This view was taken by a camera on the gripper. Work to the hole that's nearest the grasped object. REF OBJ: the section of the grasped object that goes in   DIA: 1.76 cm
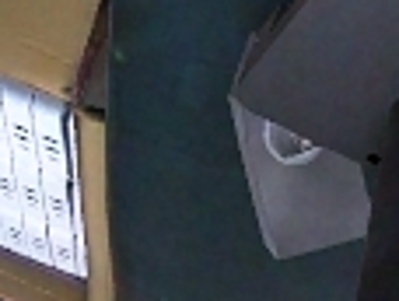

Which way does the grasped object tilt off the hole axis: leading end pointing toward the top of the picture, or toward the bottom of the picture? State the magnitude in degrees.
Hard to tell from this view: somewhere between 7.0 degrees down and 83.0 degrees down. I'd look again from closer, or from another side.

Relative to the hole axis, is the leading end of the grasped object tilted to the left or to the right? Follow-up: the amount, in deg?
Unclear from this view: somewhere between 33.0 degrees left and 43.0 degrees right. A closer look or another angle would help.

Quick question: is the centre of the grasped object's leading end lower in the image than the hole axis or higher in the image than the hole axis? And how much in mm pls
Lower, 1 mm

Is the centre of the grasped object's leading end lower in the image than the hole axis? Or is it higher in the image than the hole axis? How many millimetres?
Lower, 1 mm
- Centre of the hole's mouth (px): (294, 133)
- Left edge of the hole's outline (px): (268, 133)
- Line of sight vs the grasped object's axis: 40.1 degrees
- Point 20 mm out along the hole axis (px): (306, 139)
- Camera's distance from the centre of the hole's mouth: 31.0 cm

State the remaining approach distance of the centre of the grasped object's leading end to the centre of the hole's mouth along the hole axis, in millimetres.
Can't tell exactly when looking along the axis: about 0 to 27 mm. A look from the side would settle it.
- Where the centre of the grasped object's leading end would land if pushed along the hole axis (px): (295, 135)
